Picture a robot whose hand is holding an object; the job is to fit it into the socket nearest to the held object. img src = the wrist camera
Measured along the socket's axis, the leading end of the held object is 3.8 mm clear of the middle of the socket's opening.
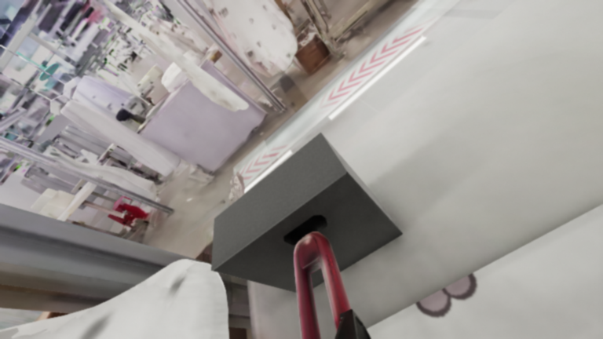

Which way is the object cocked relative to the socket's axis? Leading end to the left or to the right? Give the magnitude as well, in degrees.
6° right
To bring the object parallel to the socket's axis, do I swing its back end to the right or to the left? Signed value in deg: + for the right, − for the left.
6
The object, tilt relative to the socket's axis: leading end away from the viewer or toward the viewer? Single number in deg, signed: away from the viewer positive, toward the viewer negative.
6
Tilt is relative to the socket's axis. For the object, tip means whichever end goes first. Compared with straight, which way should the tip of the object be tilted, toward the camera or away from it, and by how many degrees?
Toward the camera, 6°
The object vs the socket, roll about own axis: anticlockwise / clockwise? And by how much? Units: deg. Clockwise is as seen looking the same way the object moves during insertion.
1° anticlockwise
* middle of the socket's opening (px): (306, 230)
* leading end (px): (309, 236)
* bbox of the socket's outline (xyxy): [283, 215, 329, 245]
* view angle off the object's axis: 53°
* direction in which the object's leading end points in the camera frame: [-0.13, -0.57, 0.81]
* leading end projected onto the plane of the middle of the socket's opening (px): (307, 230)
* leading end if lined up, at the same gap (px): (308, 237)
